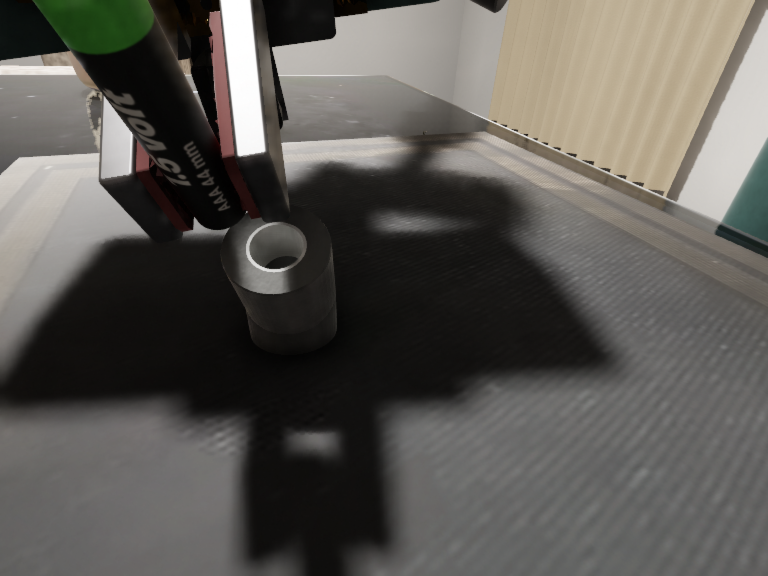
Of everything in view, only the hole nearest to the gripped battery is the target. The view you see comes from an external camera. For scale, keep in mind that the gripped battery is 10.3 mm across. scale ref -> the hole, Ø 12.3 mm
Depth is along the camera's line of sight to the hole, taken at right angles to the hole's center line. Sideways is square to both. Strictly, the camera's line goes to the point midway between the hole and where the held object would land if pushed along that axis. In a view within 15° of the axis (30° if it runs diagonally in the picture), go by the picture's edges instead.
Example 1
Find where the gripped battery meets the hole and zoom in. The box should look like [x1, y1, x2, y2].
[100, 0, 420, 320]
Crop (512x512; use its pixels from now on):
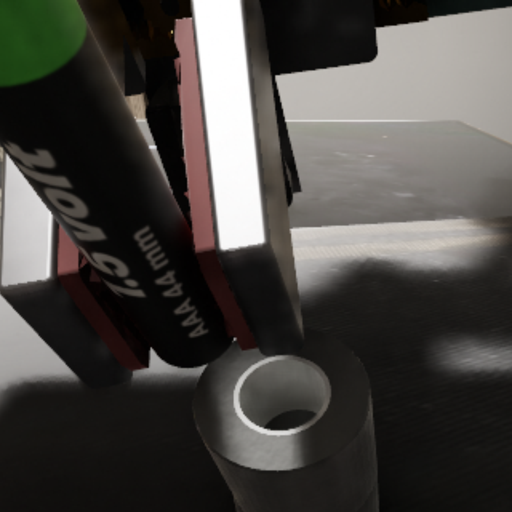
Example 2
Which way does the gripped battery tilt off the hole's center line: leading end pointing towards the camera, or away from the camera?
away
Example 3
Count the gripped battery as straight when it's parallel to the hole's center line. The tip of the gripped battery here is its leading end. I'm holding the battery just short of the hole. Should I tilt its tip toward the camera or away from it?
Toward the camera.
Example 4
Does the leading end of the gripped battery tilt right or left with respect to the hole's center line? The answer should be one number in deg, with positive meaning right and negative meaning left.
4
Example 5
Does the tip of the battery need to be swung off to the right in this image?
No.
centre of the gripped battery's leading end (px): (195, 334)
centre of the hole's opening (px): (282, 394)
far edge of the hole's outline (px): (269, 361)
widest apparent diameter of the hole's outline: 87 px
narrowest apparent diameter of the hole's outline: 70 px
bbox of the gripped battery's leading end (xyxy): [153, 300, 237, 370]
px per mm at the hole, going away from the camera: 5.8
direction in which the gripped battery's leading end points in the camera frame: [-0.02, 0.39, 0.92]
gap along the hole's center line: 14.3 mm
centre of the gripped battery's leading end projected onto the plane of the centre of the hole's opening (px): (223, 398)
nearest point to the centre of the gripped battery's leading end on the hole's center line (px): (263, 330)
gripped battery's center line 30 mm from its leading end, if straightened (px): (93, 106)
